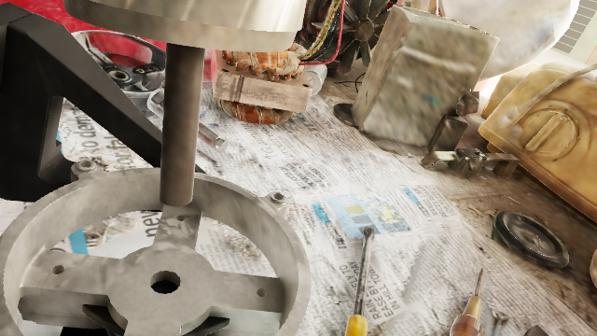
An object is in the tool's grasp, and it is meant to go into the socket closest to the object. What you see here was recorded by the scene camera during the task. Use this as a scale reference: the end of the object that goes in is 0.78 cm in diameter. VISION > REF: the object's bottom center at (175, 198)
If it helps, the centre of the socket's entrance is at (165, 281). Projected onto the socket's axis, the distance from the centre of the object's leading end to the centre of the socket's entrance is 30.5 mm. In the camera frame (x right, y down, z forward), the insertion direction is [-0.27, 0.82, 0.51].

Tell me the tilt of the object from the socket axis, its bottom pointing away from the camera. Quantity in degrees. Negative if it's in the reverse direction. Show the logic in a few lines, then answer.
Bottom at (175, 198)
30 mm back along its center line: (184, 77)
If it were straight, that would be at (192, 85)
The difference has a component of 7.0 px further from the camera
At about 1.84 px/mm, that's 7.0 / 1.84 = 3.8 mm
Its top leans asin(3.8 / 30) = 7° that way, so its bottom points nearer to the camera
Answer: -7
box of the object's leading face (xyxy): [159, 190, 192, 206]
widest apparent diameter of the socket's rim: 30 px
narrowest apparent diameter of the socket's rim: 22 px
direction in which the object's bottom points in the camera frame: [-0.19, 0.89, 0.42]
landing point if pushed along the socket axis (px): (163, 281)
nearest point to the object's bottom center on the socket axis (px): (177, 198)
